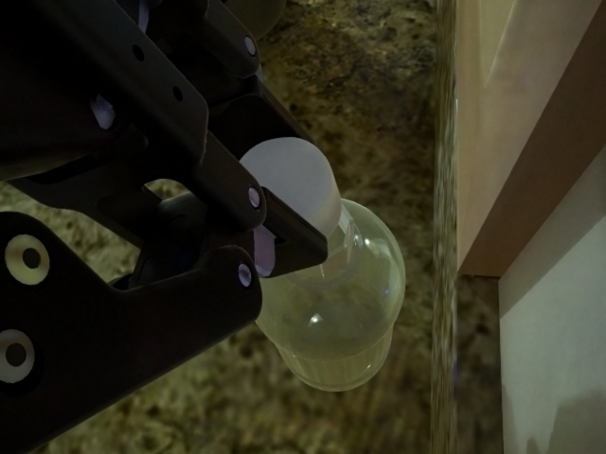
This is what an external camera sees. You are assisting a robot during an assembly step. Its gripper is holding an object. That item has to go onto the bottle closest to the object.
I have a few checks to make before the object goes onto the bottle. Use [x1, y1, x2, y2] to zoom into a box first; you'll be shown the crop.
[200, 120, 400, 320]
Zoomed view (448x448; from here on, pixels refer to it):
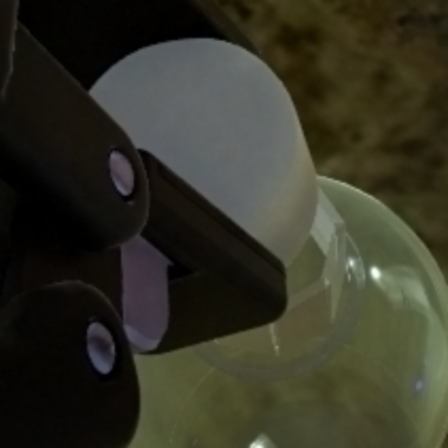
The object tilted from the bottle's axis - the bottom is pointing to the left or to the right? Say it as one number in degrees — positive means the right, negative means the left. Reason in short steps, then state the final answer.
Bottom at (210, 200)
10 mm back along its center line: (194, 166)
If it were straight, that would be at (202, 166)
The difference has a component of 7.8 px to the left
At about 8.23 px/mm, that's 7.8 / 8.23 = 0.9 mm
Its upper end leans asin(0.9 / 10) = 5° that way, so its bottom points to the right
So: 5
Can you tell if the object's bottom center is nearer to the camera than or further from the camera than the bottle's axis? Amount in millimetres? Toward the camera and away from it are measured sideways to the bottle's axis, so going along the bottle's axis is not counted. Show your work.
Bottom at (210, 200), bottle at (258, 238)
Gap along the axis ≈ 4.0 mm
Pushed straight on, it lands at (213, 213)
Its miss has a component of 33.3 px further from the camera
Scale that way ≈ 6.95 px/mm
Offset = 33.3 / 6.95 = 4.8 mm
So: Further, 4.8 mm
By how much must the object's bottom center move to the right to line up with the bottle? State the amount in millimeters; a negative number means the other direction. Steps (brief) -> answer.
Bottom at (210, 200), bottle at (258, 238)
Gap along the axis ≈ 4.0 mm
Pushed straight on, it lands at (213, 213)
Its miss has a component of 38.6 px to the left
Scale that way ≈ 7.63 px/mm
Offset = 38.6 / 7.63 = 5.1 mm
So: 5.1
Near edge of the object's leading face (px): (231, 299)
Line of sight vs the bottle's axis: 24°
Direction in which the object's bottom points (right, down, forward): [0.19, 0.39, 0.90]
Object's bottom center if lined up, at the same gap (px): (256, 225)
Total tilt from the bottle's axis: 6°
